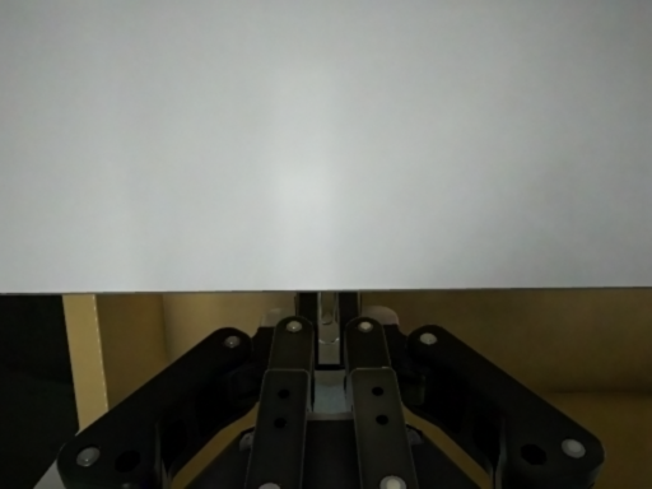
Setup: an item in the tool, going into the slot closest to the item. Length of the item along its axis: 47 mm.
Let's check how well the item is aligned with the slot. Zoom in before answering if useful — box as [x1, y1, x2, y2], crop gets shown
[260, 270, 390, 400]
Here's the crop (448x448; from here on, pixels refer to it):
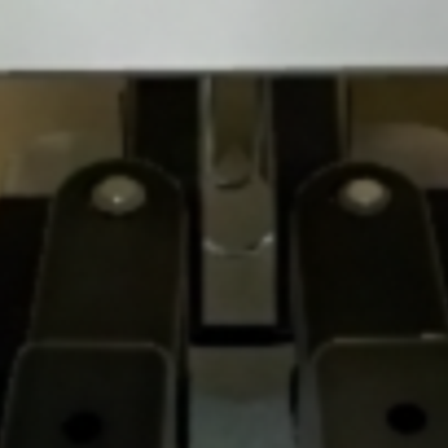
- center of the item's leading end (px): (236, 259)
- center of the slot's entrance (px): (239, 335)
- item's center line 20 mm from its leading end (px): (237, 107)
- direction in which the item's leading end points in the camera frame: [0.00, 0.93, 0.38]

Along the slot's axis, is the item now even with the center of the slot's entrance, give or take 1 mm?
no
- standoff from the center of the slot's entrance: 11.0 mm
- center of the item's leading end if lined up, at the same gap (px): (239, 249)
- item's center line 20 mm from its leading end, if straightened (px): (237, 97)
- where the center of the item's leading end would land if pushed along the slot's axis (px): (236, 345)

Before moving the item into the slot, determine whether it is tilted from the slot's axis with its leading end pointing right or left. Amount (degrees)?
left, 0.1 degrees

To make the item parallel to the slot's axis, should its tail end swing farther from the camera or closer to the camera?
farther

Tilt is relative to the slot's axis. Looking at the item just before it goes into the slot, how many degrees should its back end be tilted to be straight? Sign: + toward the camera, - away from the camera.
-8.6°
